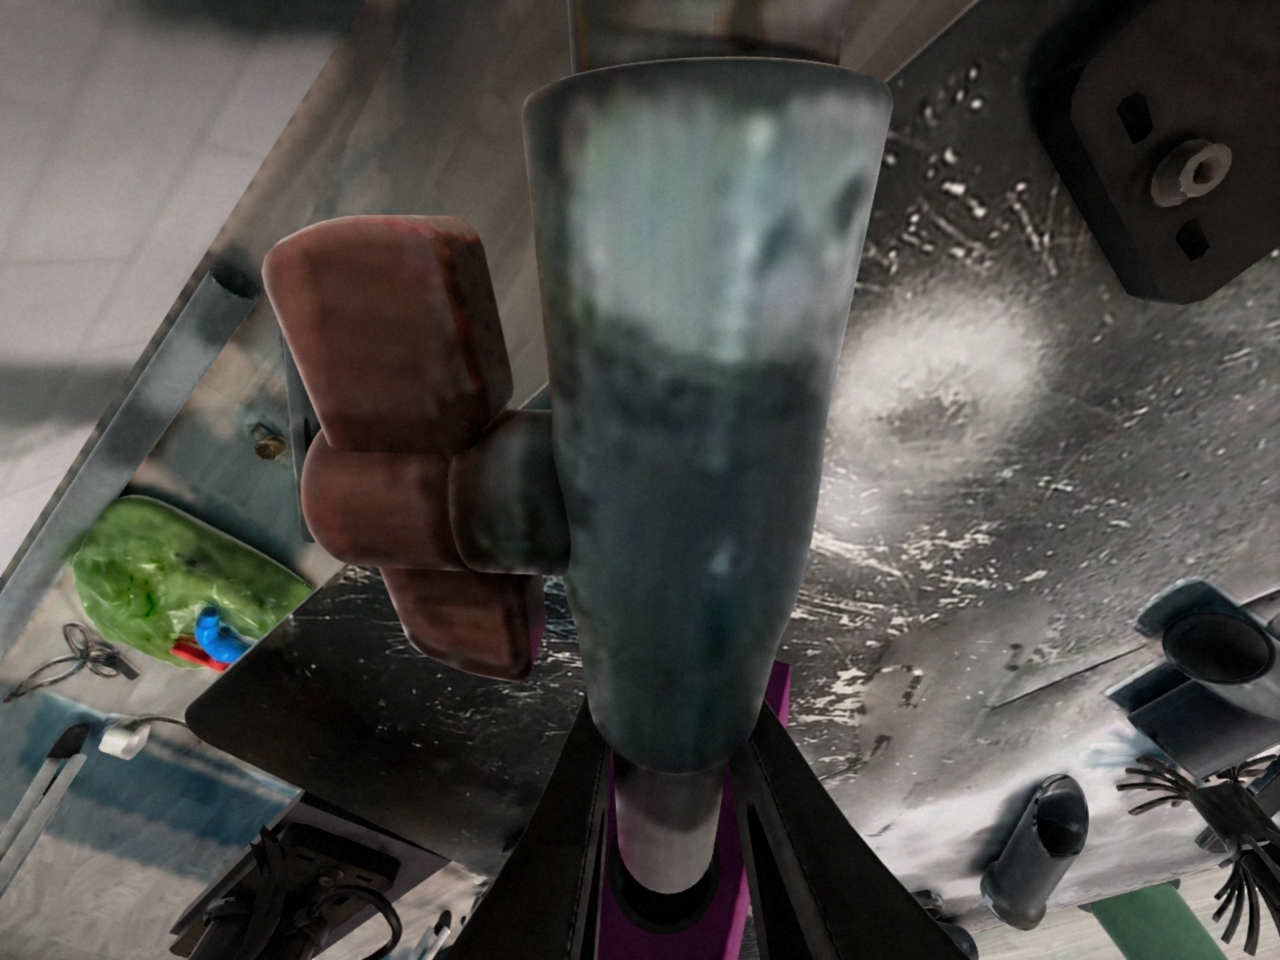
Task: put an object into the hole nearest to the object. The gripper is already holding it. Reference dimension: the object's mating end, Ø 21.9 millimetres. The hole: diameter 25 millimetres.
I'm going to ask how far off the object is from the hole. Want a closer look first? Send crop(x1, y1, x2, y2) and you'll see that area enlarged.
crop(370, 410, 920, 960)
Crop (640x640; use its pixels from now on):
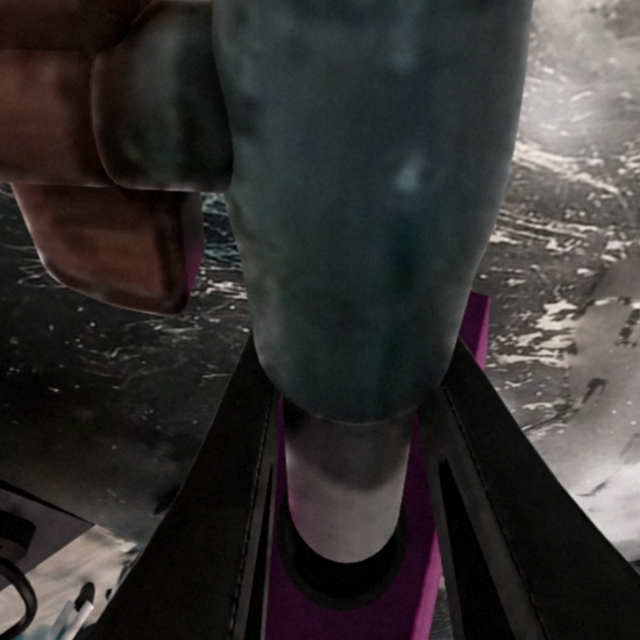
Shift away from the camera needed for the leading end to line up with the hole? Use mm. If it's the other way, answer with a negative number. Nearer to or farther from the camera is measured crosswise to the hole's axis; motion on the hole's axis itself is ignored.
4.2
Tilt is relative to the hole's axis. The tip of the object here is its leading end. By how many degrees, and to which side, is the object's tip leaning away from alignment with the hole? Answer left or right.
6 degrees, left
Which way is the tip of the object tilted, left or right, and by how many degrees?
Left, 6 degrees
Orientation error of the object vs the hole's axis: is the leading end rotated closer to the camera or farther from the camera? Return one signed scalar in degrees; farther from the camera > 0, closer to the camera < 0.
3
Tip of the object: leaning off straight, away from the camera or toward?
Away
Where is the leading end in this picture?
(344, 492)
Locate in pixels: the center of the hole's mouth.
(341, 523)
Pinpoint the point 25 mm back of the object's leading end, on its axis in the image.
(346, 422)
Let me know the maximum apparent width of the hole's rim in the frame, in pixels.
136
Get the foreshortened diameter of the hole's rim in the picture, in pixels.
112
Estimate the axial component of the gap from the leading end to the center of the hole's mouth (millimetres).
21.5
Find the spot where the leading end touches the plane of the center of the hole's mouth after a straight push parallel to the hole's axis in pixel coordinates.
(352, 544)
